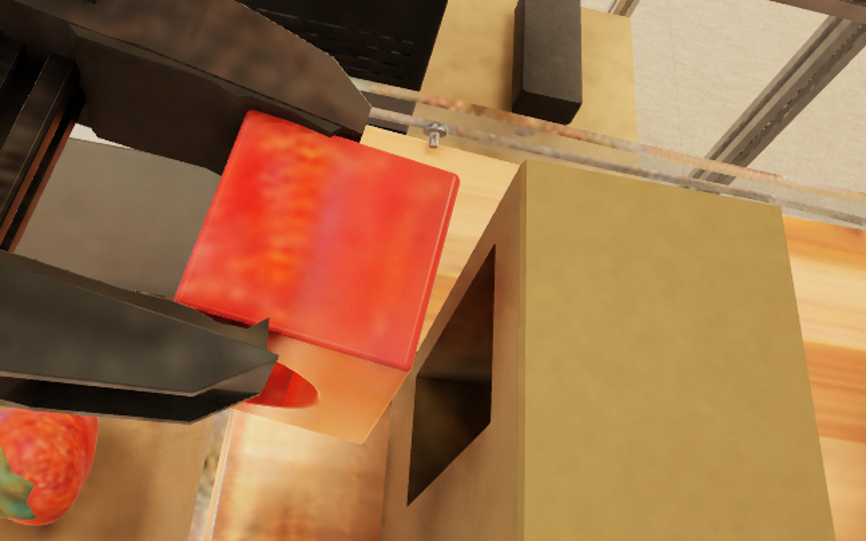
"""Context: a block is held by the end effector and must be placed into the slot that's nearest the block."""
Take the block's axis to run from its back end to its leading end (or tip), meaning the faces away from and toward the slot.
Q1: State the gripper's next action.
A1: Tilt the block's back end 8 deg toward the bottom of the picture and 4 deg to the near side, pivoting on its leading end. Roll it 7 deg counterclockwise, as seen from its back end. Move the block 9.2 mm toward the bottom of the picture and 13.7 mm to the far side. Then guide it straight in.
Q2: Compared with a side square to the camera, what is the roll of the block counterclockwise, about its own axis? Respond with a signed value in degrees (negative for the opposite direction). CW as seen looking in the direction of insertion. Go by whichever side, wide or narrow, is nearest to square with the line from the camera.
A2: 18
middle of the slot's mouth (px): (444, 393)
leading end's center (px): (404, 333)
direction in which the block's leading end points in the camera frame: [0.96, 0.28, 0.08]
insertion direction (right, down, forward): [0.98, 0.15, 0.16]
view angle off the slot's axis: 78 deg
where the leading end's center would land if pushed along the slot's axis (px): (468, 343)
